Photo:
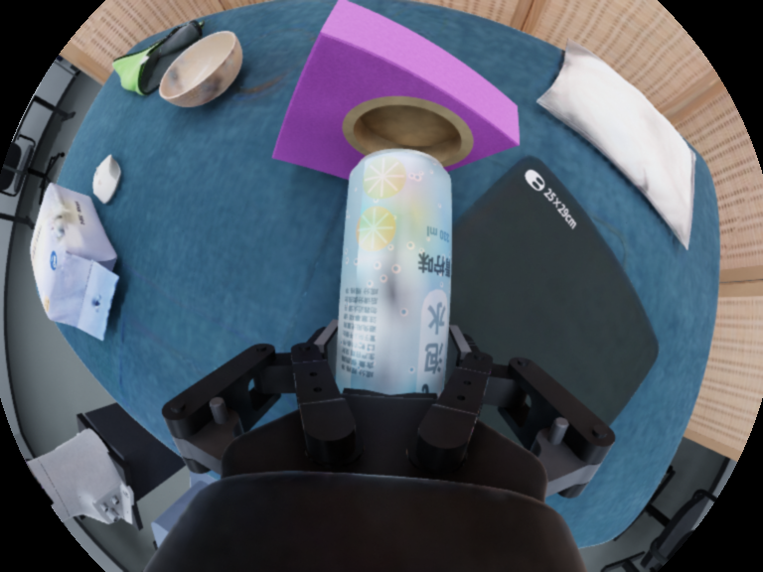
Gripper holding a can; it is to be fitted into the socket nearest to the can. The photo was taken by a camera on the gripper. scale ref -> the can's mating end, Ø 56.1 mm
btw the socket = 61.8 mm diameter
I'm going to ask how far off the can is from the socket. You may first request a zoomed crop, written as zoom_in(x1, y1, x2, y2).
zoom_in(240, 110, 630, 500)
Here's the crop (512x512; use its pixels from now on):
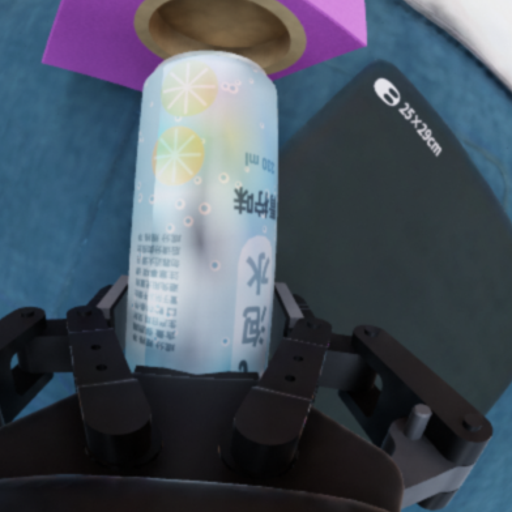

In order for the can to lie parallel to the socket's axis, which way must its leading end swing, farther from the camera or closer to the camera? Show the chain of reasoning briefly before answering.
If it were straight, the can would be seen about 64° from end-on
It's seen about 62° from end-on
Its back end leans 64 - 62 = 2° closer to the camera, so its leading end points farther from the camera
Final answer: closer

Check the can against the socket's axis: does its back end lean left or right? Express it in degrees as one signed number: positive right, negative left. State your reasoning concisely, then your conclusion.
Leading end at (210,79)
50 mm back along its center line: (204,194)
If it were straight, that would be at (191,193)
The difference has a component of 13.1 px right
At about 2.56 px/mm, that's 13.1 / 2.56 = 5.1 mm
Its back end leans asin(5.1 / 50) = 6° that way, so its leading end points left
Final answer: 6

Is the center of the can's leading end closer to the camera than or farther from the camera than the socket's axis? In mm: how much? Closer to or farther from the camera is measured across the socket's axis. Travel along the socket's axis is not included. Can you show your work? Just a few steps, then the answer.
Leading end at (210,79), socket at (218,37)
Gap along the axis ≈ 19.0 mm
Pushed straight in, it lands at (216,43)
Its miss has a component of 5.4 px farther from the camera
Scale that way ≈ 1.18 px/mm
Offset = 5.4 / 1.18 = 4.6 mm
Final answer: farther, 4.6 mm

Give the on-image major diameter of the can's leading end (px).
115 px

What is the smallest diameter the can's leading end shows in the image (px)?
53 px

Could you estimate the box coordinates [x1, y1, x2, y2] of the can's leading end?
[153, 49, 268, 102]

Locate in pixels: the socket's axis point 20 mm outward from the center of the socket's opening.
(212,77)
